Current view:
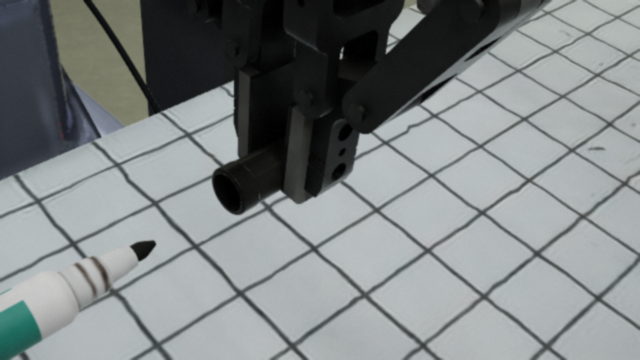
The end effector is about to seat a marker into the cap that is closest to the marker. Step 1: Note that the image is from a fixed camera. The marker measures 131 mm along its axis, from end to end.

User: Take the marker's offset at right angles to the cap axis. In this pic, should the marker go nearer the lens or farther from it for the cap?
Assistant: Nearer

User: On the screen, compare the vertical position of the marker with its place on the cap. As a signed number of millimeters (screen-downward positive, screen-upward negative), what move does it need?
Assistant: -2.7 mm

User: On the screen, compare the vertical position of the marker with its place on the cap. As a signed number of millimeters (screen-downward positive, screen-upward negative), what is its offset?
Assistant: +2.7 mm

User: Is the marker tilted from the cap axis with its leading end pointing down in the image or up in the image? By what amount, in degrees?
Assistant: up, 0.3°
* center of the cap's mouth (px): (227, 192)
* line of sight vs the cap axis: 61.6°

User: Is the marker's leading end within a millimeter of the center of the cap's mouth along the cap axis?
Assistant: no
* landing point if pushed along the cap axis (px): (222, 205)
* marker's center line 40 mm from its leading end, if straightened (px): (27, 312)
